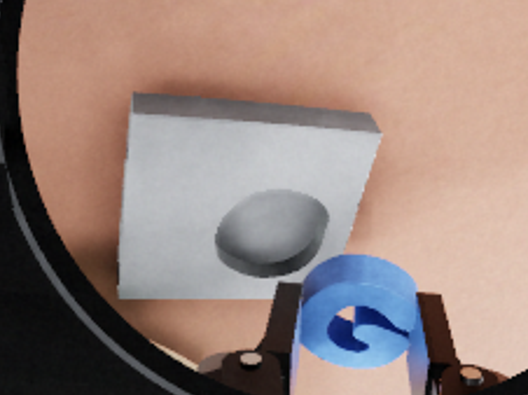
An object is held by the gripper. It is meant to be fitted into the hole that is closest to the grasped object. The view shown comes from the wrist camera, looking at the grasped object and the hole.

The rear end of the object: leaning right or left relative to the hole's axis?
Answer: Left
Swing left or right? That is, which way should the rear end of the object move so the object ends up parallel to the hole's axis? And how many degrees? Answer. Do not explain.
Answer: Right, 17 deg
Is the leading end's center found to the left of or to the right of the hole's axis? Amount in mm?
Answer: Right, 17.0 mm
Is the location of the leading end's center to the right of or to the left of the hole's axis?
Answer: Right
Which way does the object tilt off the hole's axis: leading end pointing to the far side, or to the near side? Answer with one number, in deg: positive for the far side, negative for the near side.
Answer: 7
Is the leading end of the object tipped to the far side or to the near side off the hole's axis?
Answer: Far side
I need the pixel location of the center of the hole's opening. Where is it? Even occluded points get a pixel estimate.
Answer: (272, 234)
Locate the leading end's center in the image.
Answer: (357, 296)
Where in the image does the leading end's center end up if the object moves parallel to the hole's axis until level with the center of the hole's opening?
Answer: (325, 218)
